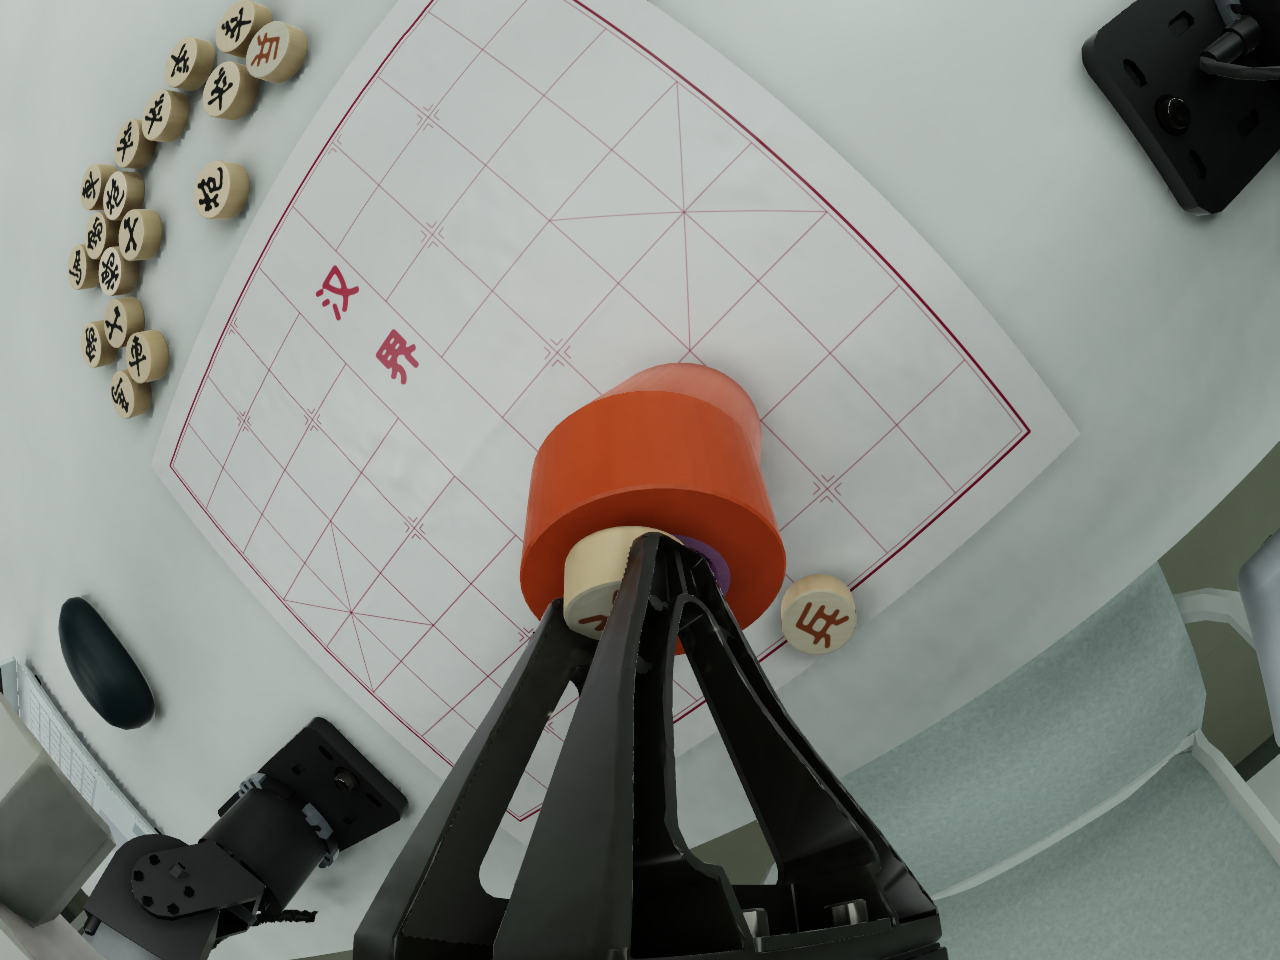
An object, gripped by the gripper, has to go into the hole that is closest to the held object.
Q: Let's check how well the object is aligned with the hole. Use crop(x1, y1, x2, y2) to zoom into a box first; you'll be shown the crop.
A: crop(440, 400, 780, 740)
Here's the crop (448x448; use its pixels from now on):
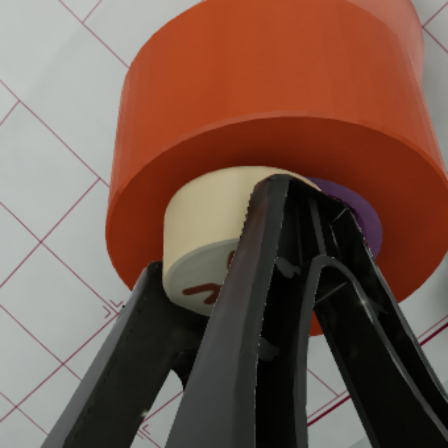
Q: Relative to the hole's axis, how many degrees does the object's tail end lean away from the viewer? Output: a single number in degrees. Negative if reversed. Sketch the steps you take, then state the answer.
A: Leading end at [247, 214]
10 mm back along its center line: [250, 271]
If it were straight, that would be at [250, 267]
The difference has a component of 4.5 px away from the viewer
At about 4.32 px/mm, that's 4.5 / 4.32 = 1.0 mm
Its tail end leans asin(1.0 / 10) = 6° that way, so its leading end points toward the viewer
So: 6
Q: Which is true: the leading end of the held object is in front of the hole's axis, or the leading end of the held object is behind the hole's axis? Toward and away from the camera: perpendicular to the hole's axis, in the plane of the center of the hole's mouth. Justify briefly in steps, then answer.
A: Leading end at [247, 214], hole at [282, 246]
Gap along the axis ≈ 3.2 mm
Pushed straight in, it lands at [247, 198]
Its miss has a component of 49.4 px toward the viewer
Scale that way ≈ 4.17 px/mm
Offset = 49.4 / 4.17 = 11.8 mm
So: In front
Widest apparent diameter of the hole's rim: 170 px
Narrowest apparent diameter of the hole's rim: 107 px
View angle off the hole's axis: 51°
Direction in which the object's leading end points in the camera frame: [-0.05, -0.73, 0.68]
